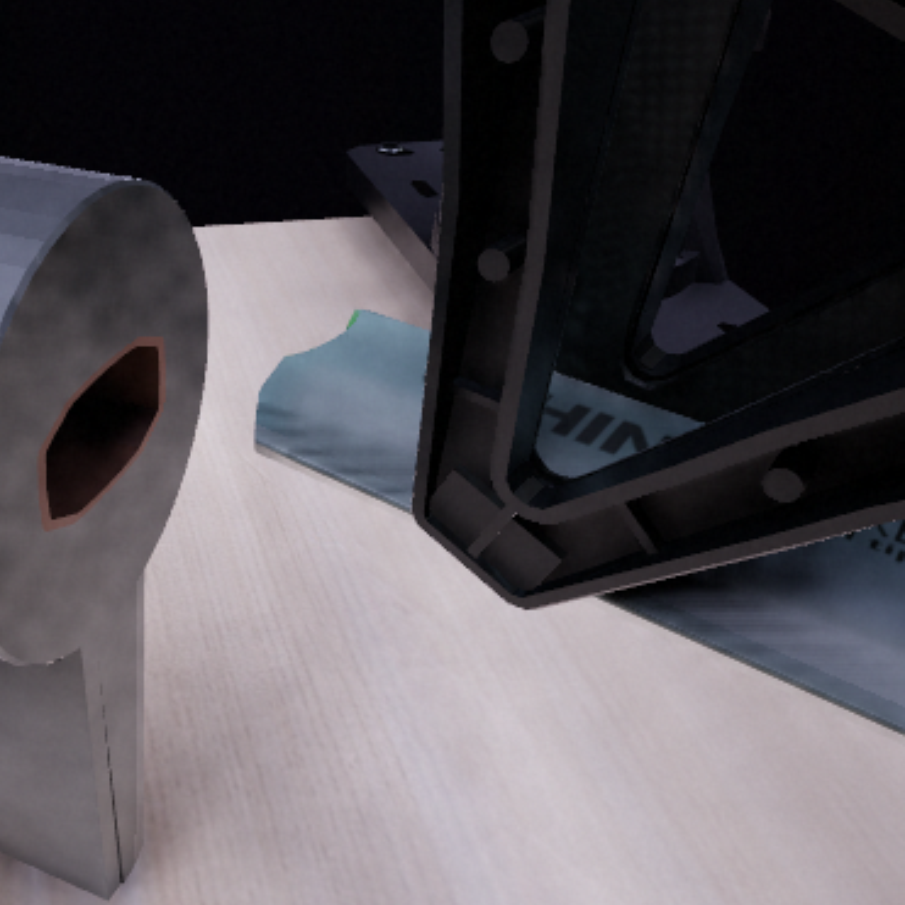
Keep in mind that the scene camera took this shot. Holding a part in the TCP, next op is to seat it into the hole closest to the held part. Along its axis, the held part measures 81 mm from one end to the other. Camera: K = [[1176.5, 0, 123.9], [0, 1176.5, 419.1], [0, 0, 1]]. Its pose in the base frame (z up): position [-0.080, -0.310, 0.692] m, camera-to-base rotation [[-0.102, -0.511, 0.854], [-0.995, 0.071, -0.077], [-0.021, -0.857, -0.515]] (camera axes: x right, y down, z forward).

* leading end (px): [315, 379]
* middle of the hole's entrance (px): [107, 428]
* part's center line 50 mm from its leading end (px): [794, 564]
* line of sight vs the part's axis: 65 degrees
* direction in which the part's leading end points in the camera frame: [-0.76, -0.35, 0.54]
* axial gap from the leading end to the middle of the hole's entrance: 2.01 cm
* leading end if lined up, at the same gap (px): [271, 472]
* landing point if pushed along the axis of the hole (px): [156, 343]

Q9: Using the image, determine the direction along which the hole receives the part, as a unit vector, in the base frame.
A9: [0.56, 0.83, 0.00]

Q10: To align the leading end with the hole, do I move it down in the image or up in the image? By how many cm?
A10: down, 1.10 cm

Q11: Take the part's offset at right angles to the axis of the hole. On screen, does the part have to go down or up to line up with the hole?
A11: Down

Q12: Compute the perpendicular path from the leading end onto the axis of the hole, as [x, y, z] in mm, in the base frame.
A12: [-10.3, 7.0, -5.2]

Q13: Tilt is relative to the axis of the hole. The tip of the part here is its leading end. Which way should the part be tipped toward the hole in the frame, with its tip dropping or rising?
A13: dropping

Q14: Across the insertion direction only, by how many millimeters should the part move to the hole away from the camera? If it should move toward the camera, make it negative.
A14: -7.6 mm

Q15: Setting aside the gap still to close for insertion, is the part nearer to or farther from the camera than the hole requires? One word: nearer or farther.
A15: farther

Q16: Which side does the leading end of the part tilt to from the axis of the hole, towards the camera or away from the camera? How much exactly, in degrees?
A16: away, 9 degrees

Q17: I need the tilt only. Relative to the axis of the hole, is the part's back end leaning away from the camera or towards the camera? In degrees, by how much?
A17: towards, 9 degrees
